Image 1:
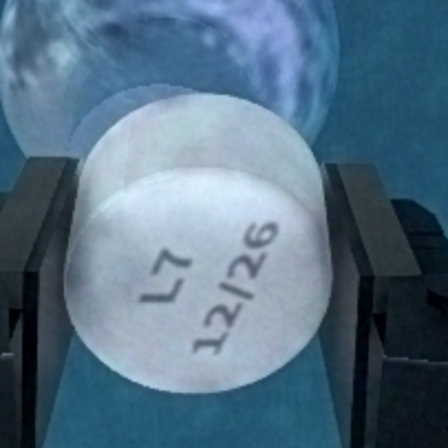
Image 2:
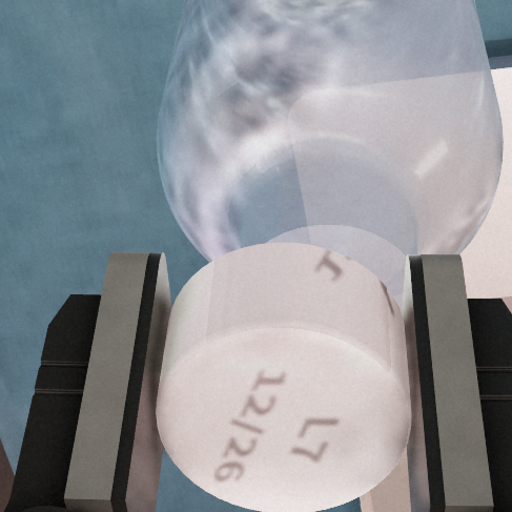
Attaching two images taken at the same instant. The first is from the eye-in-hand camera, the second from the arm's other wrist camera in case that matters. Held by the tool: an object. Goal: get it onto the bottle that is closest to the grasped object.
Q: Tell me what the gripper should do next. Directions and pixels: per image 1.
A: Swing the object's back end 4° towards the camera, pivoting on its leading end. Shift the object 6 mm left. Then push it straight on.
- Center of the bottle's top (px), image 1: [160, 171]
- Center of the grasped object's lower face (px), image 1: [201, 201]
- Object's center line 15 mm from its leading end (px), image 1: [200, 275]
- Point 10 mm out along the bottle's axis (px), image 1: [157, 210]
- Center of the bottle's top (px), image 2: [328, 296]
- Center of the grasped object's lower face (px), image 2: [286, 337]
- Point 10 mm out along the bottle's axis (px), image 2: [327, 347]
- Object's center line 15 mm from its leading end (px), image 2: [282, 416]
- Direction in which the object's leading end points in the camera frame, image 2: [0.05, -0.50, 0.86]
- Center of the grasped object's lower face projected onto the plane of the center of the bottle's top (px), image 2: [288, 297]
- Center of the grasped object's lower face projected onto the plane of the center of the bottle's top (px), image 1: [201, 170]

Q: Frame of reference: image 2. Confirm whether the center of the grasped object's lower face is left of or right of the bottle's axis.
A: Left
